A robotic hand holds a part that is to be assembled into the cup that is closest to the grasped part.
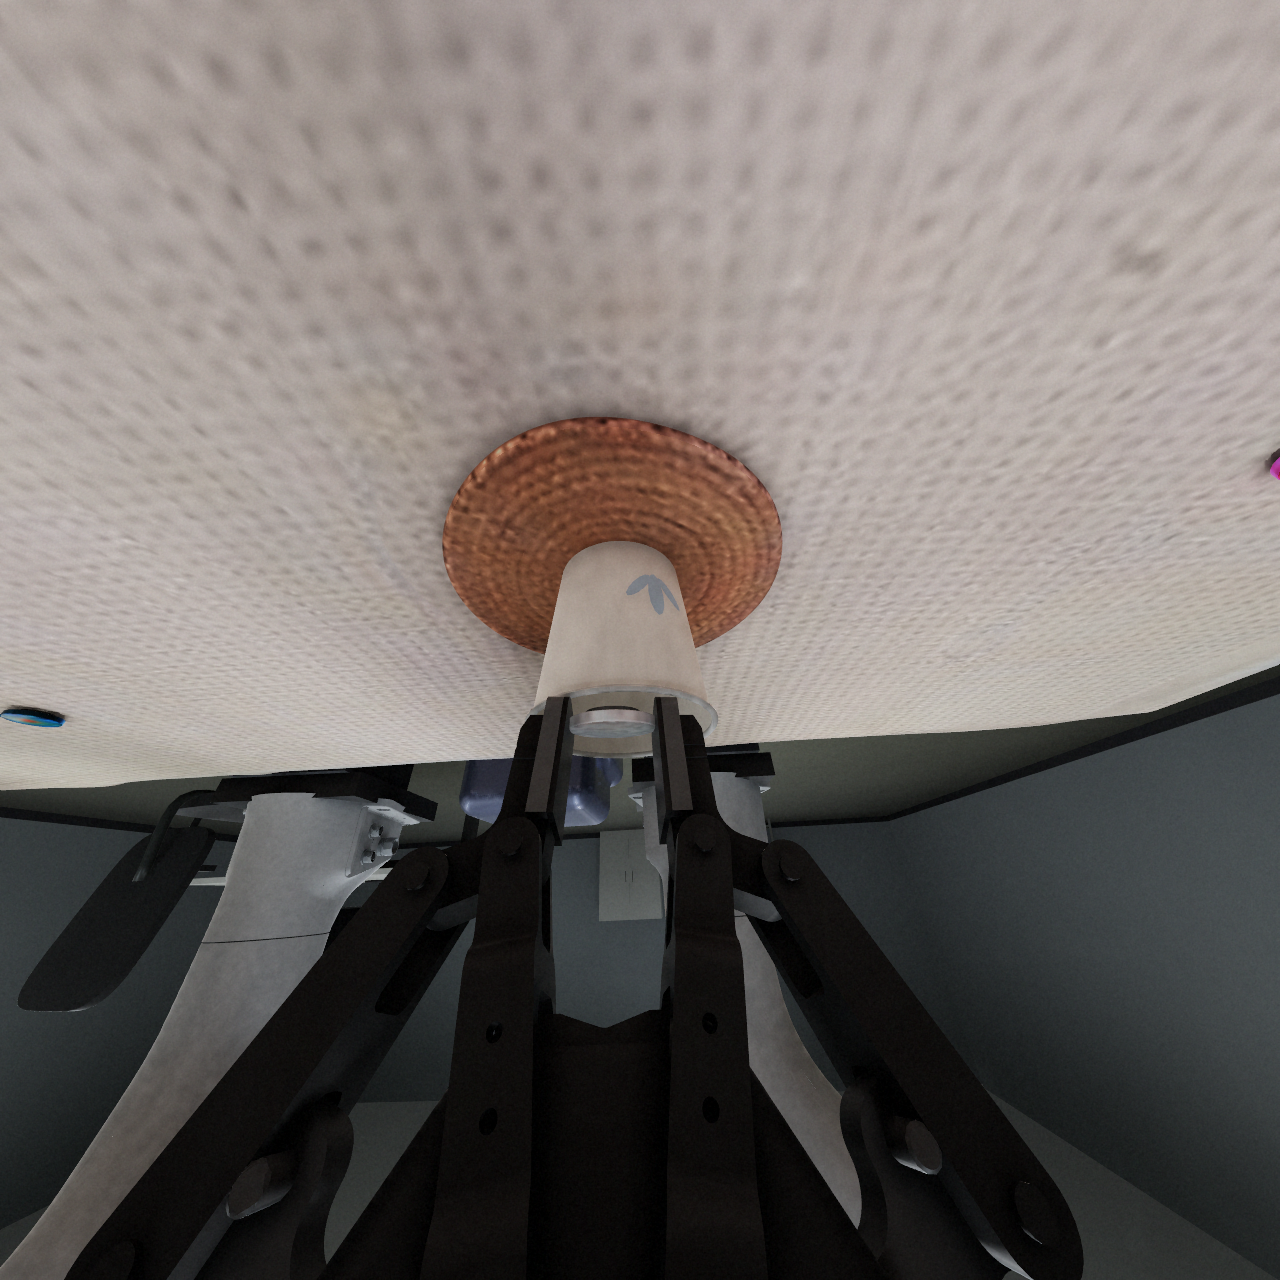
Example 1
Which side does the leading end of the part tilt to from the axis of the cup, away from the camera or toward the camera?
toward
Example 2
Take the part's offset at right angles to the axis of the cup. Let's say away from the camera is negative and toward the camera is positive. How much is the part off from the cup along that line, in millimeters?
+24.7 mm
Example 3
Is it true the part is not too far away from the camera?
Yes
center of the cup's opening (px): x=622, y=731
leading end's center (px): x=612, y=712
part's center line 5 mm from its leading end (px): x=612, y=727
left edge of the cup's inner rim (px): x=531, y=733
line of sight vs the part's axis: 77 degrees
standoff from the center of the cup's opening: 2.4 mm
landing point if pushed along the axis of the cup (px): x=612, y=705
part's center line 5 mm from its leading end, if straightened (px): x=612, y=726
